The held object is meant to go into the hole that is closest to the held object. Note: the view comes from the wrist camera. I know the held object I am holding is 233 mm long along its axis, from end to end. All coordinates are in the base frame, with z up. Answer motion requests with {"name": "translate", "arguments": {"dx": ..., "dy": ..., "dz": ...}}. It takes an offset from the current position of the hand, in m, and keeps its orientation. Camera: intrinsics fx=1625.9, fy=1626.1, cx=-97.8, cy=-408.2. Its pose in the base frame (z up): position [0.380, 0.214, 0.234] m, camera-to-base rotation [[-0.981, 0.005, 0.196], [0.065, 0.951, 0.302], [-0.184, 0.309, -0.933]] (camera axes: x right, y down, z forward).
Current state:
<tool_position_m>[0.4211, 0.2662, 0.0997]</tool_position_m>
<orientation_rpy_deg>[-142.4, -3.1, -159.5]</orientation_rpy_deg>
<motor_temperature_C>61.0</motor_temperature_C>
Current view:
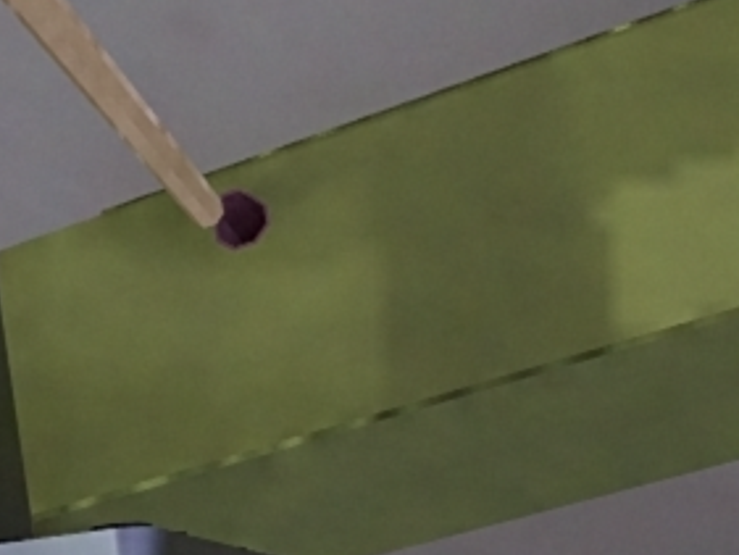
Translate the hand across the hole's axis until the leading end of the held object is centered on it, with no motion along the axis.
{"name": "translate", "arguments": {"dx": -0.0016, "dy": -0.0014, "dz": -0.0017}}
